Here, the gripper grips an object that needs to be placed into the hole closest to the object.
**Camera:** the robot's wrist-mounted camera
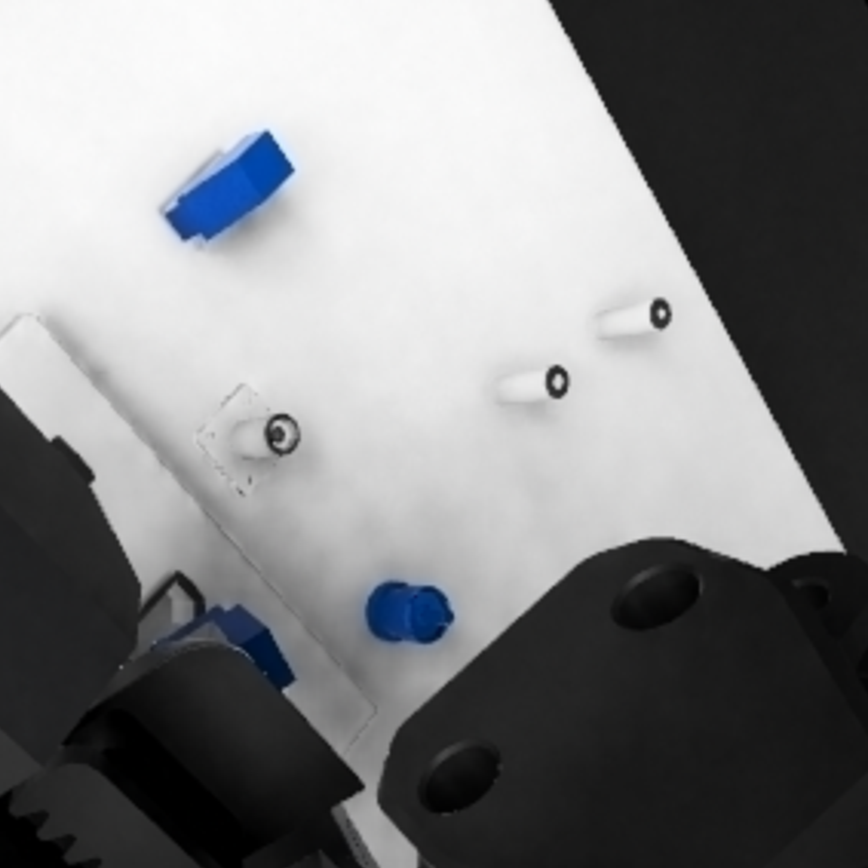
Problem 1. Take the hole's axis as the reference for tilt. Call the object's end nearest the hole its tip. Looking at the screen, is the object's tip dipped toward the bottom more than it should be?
No
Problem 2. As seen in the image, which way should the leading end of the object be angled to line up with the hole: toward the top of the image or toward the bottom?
bottom
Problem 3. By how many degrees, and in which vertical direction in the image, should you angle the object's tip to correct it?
14° down
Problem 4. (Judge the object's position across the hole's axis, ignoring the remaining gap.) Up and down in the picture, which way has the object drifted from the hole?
Down
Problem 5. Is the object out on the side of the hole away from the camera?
Yes
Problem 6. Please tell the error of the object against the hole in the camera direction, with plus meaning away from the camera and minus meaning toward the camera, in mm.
+4.0 mm
